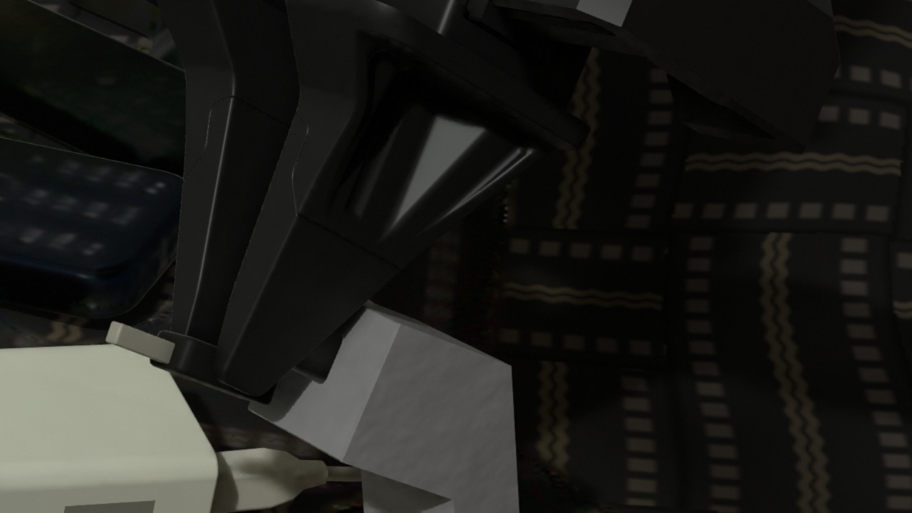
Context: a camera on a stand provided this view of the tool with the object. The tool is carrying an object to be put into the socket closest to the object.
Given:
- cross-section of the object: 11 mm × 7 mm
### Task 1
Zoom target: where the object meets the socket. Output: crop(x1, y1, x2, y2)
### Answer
crop(110, 133, 490, 513)
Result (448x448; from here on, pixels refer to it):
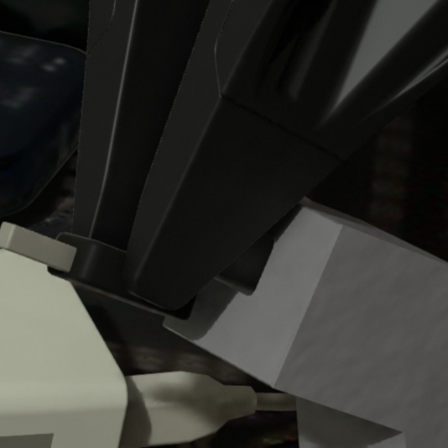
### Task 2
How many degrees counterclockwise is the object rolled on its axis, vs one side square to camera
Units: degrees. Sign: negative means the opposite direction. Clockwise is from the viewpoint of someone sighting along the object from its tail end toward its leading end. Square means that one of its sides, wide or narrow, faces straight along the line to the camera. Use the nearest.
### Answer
3
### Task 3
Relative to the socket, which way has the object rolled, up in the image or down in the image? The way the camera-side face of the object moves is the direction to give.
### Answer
Up
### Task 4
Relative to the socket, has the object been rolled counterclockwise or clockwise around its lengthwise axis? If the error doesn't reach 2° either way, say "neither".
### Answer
Counterclockwise
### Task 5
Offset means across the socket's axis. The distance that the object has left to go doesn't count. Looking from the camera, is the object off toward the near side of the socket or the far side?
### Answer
Far side
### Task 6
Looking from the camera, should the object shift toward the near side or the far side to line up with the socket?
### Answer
Near side
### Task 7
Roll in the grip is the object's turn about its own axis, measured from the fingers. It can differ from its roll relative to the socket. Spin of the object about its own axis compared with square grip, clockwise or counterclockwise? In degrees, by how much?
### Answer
Counterclockwise, 2°
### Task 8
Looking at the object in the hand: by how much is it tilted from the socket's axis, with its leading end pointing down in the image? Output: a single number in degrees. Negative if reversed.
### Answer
1
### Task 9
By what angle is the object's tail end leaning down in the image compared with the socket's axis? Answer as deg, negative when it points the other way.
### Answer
-1
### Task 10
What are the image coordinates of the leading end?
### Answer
(179, 297)
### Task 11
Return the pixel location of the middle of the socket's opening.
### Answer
(239, 255)
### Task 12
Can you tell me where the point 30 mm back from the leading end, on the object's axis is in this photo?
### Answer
(38, 244)
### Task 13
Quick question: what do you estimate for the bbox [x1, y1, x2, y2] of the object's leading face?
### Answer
[152, 271, 207, 324]
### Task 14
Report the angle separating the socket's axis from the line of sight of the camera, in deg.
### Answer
51°
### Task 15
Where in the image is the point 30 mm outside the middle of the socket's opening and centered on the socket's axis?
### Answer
(98, 204)
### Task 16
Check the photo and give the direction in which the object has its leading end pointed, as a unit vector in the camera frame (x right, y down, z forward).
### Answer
[0.69, 0.30, 0.66]
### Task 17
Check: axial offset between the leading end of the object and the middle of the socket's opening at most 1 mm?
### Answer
No
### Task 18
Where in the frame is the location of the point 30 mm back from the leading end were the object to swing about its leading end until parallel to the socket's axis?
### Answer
(36, 247)
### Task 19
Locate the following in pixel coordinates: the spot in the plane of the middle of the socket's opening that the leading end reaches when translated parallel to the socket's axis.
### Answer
(207, 307)
